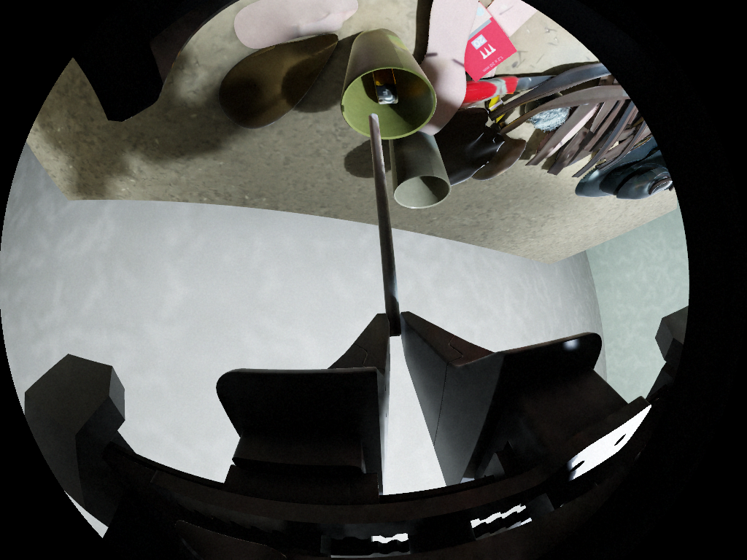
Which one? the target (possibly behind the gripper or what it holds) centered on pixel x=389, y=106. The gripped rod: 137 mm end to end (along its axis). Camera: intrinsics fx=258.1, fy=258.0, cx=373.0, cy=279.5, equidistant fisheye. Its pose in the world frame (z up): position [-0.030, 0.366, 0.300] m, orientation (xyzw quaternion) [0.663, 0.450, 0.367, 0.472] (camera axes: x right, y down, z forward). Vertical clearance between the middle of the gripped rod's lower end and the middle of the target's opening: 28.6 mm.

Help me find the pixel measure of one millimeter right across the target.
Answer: 1.3
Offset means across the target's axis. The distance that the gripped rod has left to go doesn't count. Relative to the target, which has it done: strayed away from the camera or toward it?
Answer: toward
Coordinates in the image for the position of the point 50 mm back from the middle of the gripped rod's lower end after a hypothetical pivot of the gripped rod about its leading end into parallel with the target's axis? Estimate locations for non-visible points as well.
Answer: (378, 170)
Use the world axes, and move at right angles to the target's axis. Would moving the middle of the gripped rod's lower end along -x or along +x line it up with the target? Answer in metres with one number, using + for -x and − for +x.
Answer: -0.016
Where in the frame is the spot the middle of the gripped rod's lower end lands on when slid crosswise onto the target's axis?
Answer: (393, 128)
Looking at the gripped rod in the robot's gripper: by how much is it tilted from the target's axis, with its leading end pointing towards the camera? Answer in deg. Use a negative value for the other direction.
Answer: +1
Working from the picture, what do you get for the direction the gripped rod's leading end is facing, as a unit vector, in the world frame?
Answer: [-0.02, 0.00, -1.00]
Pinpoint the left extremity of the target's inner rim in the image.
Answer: (343, 113)
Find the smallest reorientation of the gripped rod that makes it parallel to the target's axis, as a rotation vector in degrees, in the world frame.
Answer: [0, -1, 0]
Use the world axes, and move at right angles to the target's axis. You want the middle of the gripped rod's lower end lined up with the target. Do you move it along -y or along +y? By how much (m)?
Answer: +y, 0.009 m
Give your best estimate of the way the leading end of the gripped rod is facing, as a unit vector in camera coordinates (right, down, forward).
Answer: [-0.07, -0.96, 0.27]
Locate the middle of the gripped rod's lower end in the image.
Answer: (373, 116)
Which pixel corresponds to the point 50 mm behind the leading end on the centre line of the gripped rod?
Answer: (379, 171)
